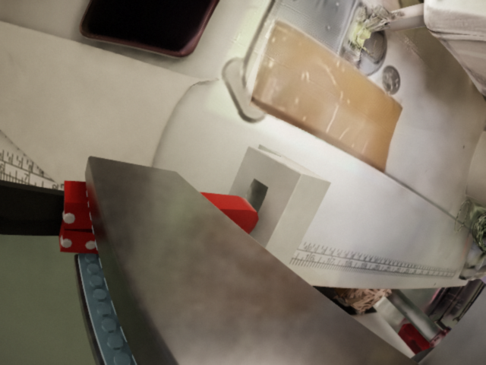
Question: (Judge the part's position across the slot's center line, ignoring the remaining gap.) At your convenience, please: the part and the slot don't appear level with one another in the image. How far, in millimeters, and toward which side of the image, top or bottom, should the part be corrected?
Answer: Toward the top, 6.9 mm
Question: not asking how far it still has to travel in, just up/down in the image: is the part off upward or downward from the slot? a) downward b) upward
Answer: a
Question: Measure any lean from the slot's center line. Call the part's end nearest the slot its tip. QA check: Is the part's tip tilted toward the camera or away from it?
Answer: The tip is tilted 2° away from the camera.
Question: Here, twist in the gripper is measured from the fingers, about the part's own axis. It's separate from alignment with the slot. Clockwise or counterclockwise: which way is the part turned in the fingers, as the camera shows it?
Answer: clockwise
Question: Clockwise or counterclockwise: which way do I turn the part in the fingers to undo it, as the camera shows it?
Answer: counterclockwise
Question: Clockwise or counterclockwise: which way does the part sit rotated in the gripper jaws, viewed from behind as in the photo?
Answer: Clockwise
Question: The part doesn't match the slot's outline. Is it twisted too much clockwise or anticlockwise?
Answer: clockwise
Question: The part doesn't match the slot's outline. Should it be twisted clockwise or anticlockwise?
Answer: anticlockwise
